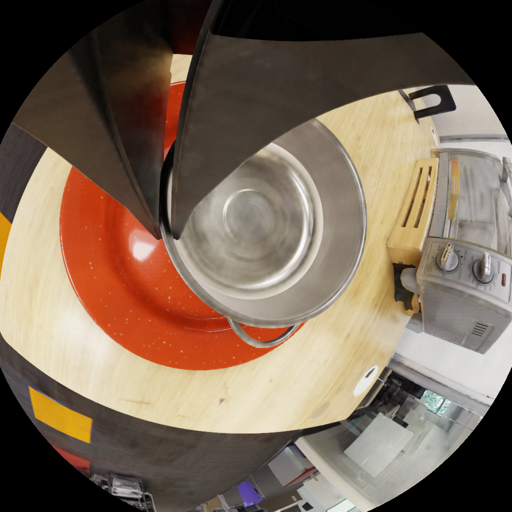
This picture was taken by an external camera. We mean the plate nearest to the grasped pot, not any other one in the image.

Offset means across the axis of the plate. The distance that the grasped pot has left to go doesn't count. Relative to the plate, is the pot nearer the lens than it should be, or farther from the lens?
Farther
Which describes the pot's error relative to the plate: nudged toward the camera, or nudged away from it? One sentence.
It's nudged away from the camera.
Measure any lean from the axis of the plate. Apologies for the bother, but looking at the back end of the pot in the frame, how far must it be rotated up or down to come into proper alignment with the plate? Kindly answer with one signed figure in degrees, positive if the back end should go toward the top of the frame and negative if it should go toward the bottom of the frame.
-5°
